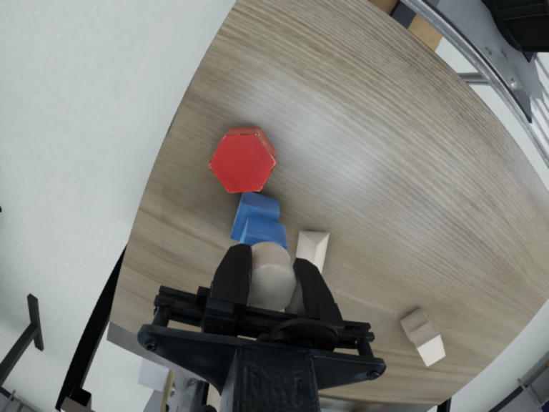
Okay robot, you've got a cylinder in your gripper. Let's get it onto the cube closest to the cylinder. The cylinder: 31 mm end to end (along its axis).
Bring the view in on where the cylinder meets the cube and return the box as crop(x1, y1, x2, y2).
crop(220, 190, 330, 300)
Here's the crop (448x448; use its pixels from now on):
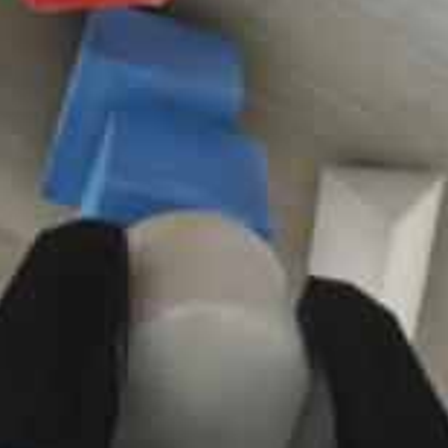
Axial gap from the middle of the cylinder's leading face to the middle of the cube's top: 8.2 mm
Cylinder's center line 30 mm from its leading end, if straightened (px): (188, 431)
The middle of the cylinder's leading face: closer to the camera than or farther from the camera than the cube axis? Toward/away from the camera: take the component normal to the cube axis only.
Closer
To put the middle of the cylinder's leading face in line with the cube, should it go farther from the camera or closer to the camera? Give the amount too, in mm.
Farther, 2.2 mm
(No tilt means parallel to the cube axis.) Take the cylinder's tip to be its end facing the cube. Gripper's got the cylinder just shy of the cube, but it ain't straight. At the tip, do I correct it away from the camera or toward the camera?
Toward
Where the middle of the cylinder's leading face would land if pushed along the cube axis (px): (188, 268)
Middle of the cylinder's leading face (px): (188, 298)
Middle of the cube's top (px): (162, 280)
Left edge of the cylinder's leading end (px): (89, 298)
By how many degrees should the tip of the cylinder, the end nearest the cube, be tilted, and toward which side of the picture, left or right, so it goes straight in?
3° to the right
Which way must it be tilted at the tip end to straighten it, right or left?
right
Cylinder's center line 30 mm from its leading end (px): (199, 407)
